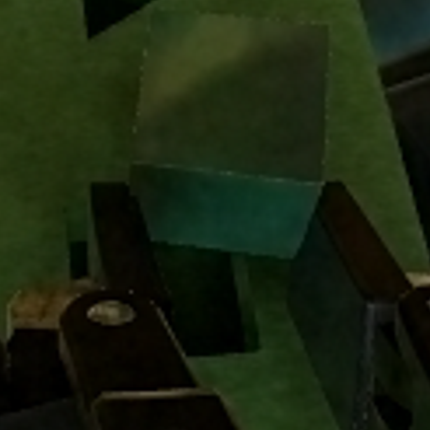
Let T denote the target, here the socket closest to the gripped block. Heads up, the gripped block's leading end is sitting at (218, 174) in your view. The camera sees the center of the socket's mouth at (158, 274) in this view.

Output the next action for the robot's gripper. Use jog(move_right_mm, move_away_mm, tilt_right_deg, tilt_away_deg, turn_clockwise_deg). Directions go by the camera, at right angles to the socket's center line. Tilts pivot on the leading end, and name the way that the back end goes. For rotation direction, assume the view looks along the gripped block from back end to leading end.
jog(-7.6, -13.2, -1, 1, -13)
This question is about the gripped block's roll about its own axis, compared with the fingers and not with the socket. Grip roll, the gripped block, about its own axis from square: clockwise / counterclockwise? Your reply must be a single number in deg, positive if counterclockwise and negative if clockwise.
-10
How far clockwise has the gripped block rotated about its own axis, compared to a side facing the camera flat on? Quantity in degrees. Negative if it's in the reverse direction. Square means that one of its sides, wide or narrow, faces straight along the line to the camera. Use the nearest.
-4
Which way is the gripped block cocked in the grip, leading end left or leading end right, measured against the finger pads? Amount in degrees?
4 deg right
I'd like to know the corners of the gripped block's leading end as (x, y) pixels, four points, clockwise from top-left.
(146, 95), (304, 113), (296, 260), (127, 238)
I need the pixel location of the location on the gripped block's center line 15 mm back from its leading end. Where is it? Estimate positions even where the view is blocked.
(226, 127)
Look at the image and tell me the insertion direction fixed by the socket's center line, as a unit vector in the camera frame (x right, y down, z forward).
[0.06, 0.53, 0.85]
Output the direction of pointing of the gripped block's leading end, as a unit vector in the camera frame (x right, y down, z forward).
[0.05, 0.51, 0.86]
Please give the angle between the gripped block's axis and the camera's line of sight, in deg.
27
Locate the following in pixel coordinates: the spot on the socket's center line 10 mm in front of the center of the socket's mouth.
(160, 248)
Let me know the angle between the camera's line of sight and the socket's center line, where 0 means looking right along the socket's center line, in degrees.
23
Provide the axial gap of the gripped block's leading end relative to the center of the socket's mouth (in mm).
11
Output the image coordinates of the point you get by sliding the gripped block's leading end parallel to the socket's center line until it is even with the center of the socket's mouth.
(213, 205)
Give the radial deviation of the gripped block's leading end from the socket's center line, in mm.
15
